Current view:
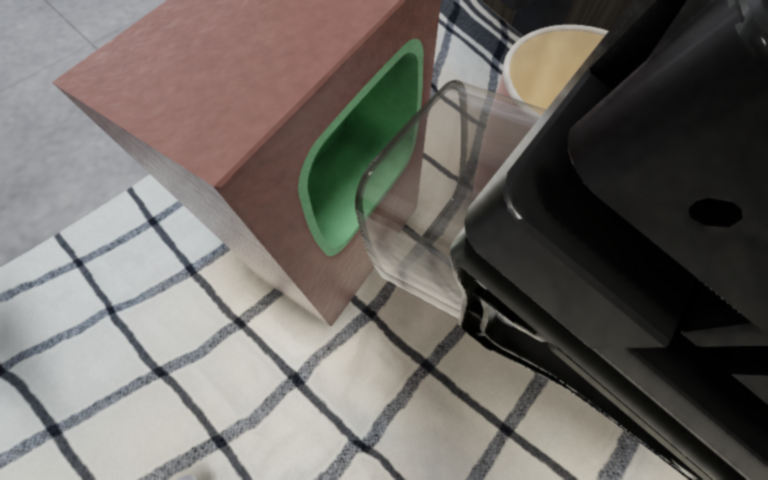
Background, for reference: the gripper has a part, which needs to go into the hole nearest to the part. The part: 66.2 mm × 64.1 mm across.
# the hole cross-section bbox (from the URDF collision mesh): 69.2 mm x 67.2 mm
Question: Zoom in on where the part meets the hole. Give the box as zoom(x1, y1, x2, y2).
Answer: zoom(240, 60, 570, 390)
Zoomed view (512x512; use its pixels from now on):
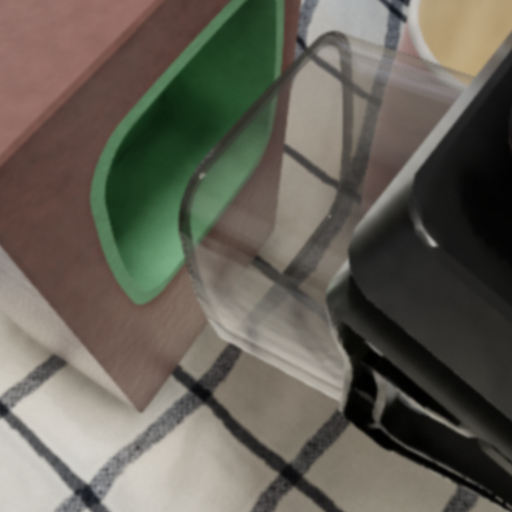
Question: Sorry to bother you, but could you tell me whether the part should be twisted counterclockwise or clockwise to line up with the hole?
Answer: Counterclockwise
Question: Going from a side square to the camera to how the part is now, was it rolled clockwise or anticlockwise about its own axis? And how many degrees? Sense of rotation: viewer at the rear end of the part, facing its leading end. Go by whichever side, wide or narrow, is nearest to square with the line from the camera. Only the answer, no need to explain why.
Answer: Clockwise, 34 degrees
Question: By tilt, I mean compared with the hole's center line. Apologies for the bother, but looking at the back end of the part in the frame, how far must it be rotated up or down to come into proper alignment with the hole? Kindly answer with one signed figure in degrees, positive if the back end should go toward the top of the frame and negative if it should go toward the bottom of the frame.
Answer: -4°
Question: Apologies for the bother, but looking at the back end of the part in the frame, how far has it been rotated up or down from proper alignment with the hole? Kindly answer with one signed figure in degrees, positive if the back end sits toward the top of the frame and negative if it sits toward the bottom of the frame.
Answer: +4°
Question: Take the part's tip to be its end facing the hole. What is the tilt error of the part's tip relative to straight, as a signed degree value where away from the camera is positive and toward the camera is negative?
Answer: +12°
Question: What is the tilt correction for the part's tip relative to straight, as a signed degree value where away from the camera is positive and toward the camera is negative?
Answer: -12°
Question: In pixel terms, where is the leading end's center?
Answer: (278, 198)
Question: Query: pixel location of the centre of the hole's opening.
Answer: (204, 157)
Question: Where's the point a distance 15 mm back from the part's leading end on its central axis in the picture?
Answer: (331, 221)
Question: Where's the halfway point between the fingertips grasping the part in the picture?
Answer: (442, 304)
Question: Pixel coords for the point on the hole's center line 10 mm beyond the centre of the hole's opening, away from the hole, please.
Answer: (236, 174)
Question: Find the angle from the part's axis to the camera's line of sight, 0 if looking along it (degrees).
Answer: 65 degrees
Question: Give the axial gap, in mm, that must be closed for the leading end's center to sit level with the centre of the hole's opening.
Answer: 22.5 mm
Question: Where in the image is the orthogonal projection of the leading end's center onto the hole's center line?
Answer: (279, 197)
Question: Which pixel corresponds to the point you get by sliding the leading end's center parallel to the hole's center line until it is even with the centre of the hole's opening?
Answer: (202, 158)
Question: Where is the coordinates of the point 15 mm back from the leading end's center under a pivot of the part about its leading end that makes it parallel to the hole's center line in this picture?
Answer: (331, 227)
